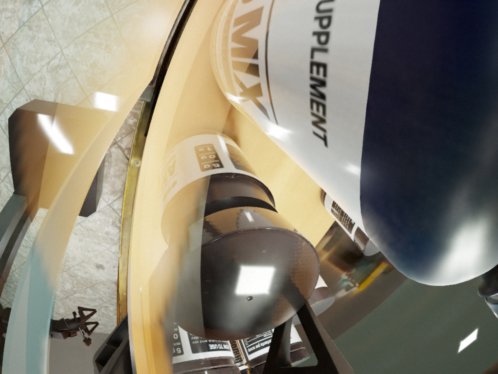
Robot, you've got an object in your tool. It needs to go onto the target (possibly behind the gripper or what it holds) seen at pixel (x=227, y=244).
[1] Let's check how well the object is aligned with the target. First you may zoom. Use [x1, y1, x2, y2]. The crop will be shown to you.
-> [100, 130, 340, 370]
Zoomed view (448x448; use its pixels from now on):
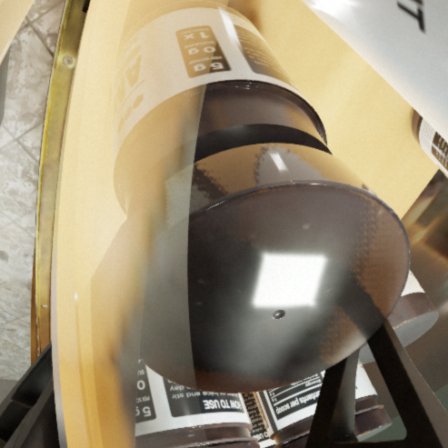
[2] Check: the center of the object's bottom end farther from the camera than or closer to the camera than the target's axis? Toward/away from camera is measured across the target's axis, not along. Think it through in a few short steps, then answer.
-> Leading end at [257, 263], target at [238, 213]
Gap along the axis ≈ 23.2 mm
Pushed straight on, it lands at [239, 215]
Its miss has a component of 2.0 px farther from the camera
Scale that way ≈ 1.64 px/mm
Offset = 2.0 / 1.64 = 1.2 mm
Final answer: Farther
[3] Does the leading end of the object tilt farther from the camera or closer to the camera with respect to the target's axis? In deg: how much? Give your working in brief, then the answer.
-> Leading end at [257, 263]
20 mm back along its center line: [274, 304]
If it were straight, that would be at [276, 312]
The difference has a component of 6.6 px closer to the camera
At about 1.3 px/mm, that's 6.6 / 1.3 = 5.1 mm
Its rear end leans asin(5.1 / 20) = 15° that way, so its leading end points farther from the camera
Final answer: 15° farther
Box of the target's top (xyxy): [127, 123, 338, 275]
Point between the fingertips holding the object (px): [265, 267]
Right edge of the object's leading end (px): [377, 214]
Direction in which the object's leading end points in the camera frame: [-0.29, -0.33, 0.90]
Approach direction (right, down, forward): [-0.33, -0.55, 0.77]
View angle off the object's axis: 44°
